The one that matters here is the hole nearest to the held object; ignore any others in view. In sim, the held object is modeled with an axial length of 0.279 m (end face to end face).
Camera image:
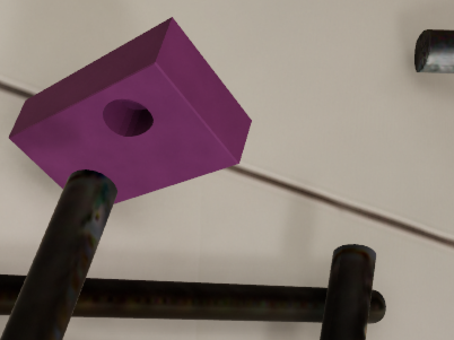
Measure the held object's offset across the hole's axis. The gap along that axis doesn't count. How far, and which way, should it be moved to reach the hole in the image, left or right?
3.0 mm right

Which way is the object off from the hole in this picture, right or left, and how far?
Left, 3.0 mm

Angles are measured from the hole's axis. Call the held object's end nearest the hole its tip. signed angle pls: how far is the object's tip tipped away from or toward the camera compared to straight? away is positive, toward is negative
+5°

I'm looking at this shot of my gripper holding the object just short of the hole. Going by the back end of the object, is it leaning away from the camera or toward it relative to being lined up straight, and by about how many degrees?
Toward the camera, 5°
